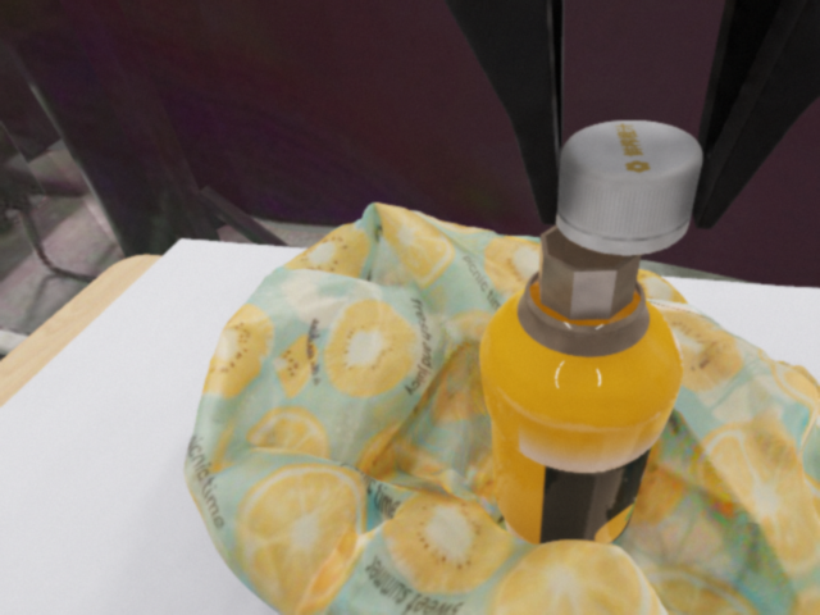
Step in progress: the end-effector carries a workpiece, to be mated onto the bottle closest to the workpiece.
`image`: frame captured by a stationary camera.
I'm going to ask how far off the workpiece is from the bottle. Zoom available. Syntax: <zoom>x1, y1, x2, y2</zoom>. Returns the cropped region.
<zoom>450, 90, 760, 400</zoom>
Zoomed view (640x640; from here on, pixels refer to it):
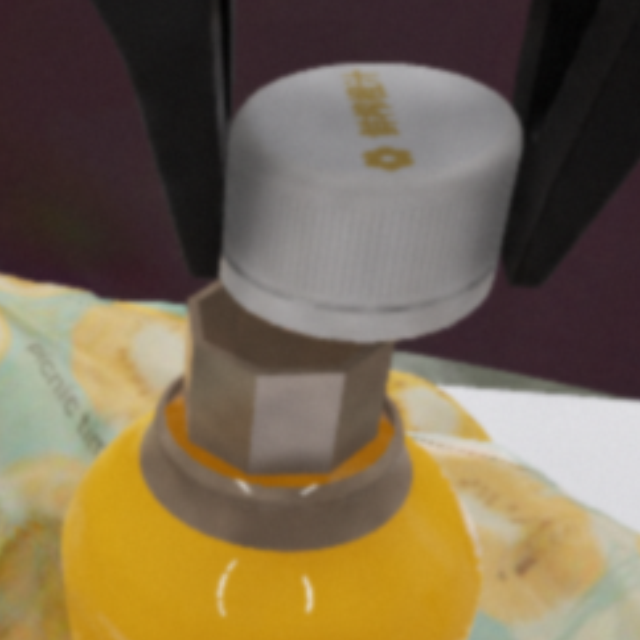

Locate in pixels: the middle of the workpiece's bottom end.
(349, 265)

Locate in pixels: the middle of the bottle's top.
(287, 317)

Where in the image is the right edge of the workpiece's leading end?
(492, 275)

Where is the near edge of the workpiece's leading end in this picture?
(342, 342)

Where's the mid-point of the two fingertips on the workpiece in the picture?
(356, 255)

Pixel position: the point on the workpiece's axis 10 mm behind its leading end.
(361, 191)

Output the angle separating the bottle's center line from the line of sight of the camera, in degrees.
56

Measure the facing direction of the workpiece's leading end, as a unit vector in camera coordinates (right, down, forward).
[0.13, 0.74, 0.66]

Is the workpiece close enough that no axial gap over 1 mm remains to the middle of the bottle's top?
No

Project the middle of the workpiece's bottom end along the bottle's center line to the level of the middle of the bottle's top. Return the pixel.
(342, 315)

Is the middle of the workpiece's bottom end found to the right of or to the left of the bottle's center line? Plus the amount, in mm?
6.5 mm right

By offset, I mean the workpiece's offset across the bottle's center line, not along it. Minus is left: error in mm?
6.5 mm

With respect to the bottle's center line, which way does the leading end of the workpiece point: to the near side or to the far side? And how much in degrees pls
1° to the far side

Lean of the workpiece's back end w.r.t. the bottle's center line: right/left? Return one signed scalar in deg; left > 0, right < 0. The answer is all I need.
0
